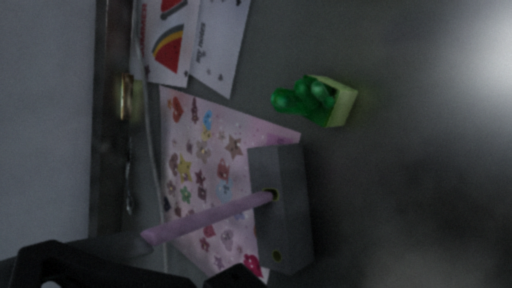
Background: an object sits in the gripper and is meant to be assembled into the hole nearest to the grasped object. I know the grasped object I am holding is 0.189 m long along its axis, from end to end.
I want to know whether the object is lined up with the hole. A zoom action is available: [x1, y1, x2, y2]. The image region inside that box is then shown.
[200, 150, 300, 250]
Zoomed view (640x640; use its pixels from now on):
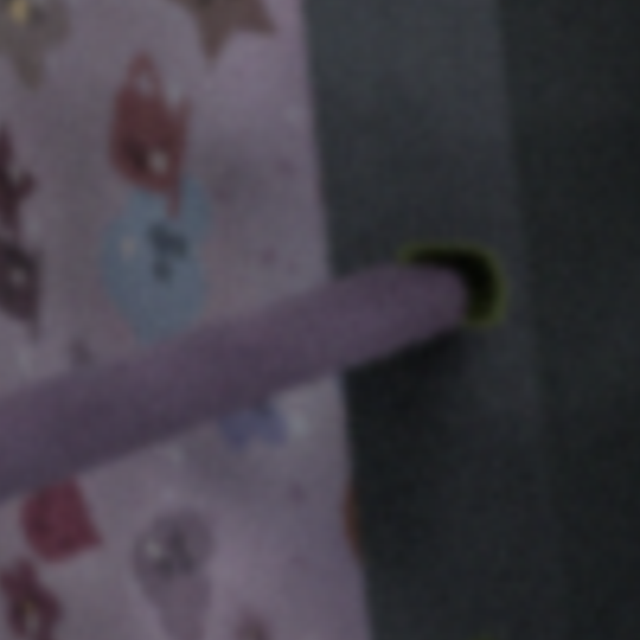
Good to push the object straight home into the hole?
Not yet. Swing the object's tail end 5 degrees away from the camera, pivoting on its leading end. Shift the object 1.9 mm toward the camera. Then push it straight in.
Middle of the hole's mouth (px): (449, 284)
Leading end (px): (429, 291)
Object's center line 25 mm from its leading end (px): (298, 337)
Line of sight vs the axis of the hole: 44 degrees
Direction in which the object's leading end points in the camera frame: [0.63, -0.09, 0.77]
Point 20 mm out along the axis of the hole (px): (337, 318)
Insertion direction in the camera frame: [0.70, -0.09, 0.71]
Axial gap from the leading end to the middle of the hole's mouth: 1.9 mm
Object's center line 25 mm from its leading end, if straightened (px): (284, 335)
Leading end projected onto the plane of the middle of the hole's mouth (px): (439, 288)
